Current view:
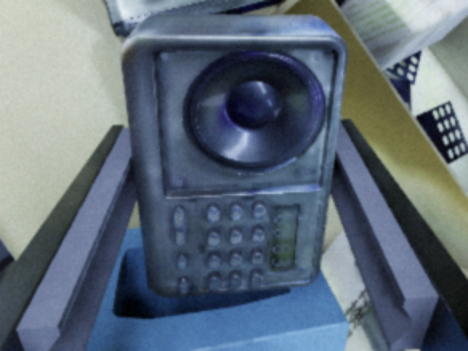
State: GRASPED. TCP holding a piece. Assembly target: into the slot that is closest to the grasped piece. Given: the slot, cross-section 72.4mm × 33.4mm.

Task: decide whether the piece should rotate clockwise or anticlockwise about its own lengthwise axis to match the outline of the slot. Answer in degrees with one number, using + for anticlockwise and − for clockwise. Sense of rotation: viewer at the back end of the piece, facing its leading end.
9

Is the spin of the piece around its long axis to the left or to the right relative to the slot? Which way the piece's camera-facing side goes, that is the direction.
left

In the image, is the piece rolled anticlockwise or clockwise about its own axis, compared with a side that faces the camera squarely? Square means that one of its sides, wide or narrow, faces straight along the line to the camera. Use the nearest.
anticlockwise

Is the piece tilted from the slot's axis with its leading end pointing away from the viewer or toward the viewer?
away

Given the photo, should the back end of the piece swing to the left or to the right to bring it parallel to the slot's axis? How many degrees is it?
6 deg right

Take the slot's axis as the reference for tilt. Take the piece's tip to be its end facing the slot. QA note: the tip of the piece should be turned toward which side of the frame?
Left

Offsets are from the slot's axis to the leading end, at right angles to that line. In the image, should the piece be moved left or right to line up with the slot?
Left

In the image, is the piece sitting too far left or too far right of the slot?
Right
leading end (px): (234, 260)
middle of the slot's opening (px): (205, 272)
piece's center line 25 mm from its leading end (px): (234, 217)
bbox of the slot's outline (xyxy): [108, 235, 295, 325]
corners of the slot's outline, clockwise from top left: (123, 249), (270, 235), (295, 297), (108, 325)
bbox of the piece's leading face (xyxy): [159, 230, 308, 299]
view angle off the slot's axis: 45 deg
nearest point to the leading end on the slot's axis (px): (207, 260)
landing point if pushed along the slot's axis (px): (232, 272)
